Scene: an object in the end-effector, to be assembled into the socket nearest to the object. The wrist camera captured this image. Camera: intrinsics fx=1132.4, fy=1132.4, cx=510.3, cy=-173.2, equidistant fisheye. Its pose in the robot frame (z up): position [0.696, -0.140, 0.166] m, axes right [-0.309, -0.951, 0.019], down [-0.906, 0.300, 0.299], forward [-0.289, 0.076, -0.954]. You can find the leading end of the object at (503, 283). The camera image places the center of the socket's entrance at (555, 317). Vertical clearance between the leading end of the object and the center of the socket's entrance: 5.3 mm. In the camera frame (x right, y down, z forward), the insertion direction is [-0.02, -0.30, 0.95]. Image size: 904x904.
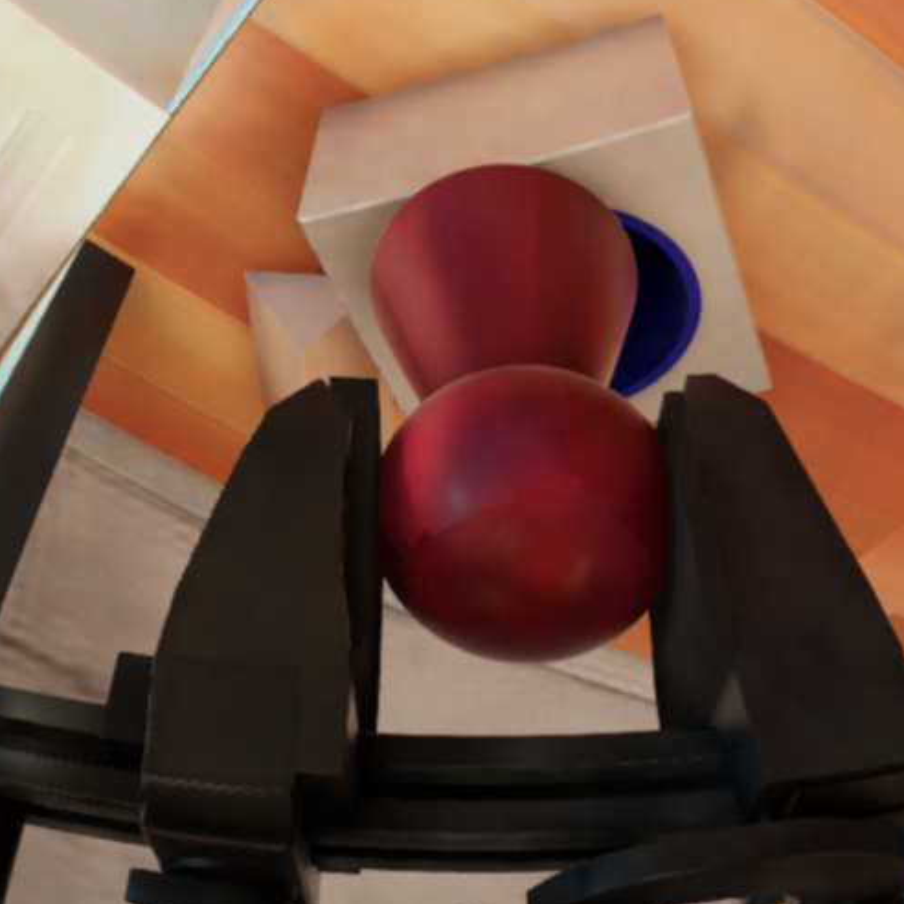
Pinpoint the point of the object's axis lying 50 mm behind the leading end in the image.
(519, 481)
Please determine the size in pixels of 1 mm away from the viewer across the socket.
4.6
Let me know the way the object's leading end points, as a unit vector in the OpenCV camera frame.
[-0.04, -0.05, 1.00]
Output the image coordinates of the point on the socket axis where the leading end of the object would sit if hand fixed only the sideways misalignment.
(557, 340)
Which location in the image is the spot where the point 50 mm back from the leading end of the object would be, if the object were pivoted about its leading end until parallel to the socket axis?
(509, 557)
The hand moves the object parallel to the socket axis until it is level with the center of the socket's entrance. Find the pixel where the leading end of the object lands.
(502, 260)
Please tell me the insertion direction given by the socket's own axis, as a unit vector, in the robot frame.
[0.00, 0.00, -1.00]
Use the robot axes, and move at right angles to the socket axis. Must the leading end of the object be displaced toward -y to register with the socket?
yes
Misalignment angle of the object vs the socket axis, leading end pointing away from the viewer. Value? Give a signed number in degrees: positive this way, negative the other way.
14
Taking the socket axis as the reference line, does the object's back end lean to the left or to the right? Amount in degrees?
right, 2°
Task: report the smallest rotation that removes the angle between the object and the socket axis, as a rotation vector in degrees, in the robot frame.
[-6, -13, 0]
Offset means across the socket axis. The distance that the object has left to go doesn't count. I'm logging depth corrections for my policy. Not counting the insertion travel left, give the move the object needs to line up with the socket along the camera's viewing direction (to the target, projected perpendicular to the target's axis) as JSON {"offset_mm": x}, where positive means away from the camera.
{"offset_mm": 12.4}
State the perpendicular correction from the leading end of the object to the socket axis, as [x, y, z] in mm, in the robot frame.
[-13.9, -4.1, 0.0]
